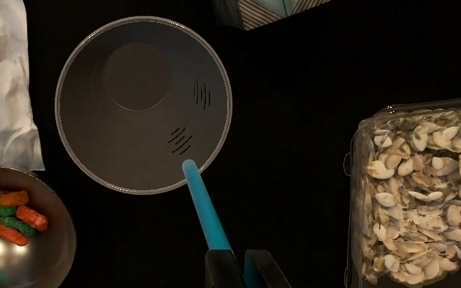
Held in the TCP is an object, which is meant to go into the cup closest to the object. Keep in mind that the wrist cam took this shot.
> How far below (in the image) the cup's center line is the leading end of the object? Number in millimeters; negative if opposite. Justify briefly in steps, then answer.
Leading end at [188, 165], cup at [144, 110]
Gap along the axis ≈ 29.5 mm
Pushed straight in, it lands at [183, 152]
Its miss has a component of 42.7 px toward the bottom of the picture
Scale that way ≈ 1.79 px/mm
Offset = 42.7 / 1.79 = 23.9 mm
Answer: +23.9
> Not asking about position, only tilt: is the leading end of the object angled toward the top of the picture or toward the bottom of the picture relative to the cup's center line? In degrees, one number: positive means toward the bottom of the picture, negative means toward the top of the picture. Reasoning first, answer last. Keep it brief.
Leading end at [188, 165]
50 mm back along its center line: [199, 194]
If it were straight, that would be at [200, 193]
The difference has a component of 1.8 px toward the bottom of the picture
At about 2.2 px/mm, that's 1.8 / 2.2 = 0.8 mm
Its tail end leans asin(0.8 / 50) = 1° that way, so its leading end points toward the top of the picture
Answer: -1
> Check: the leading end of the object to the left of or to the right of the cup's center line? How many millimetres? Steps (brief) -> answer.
Leading end at [188, 165], cup at [144, 110]
Gap along the axis ≈ 29.5 mm
Pushed straight in, it lands at [183, 152]
Its miss has a component of 39.8 px right
Scale that way ≈ 1.79 px/mm
Offset = 39.8 / 1.79 = 22.2 mm
Answer: 22.2 mm right
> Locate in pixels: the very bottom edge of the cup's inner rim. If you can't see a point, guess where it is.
[144, 191]
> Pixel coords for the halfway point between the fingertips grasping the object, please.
[234, 280]
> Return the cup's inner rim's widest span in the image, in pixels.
171
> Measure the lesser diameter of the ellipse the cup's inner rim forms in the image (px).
169
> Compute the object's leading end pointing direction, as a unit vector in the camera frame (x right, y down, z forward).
[-0.03, -0.36, 0.93]
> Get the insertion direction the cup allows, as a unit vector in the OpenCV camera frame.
[-0.03, -0.34, 0.94]
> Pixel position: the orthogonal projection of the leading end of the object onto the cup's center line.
[145, 119]
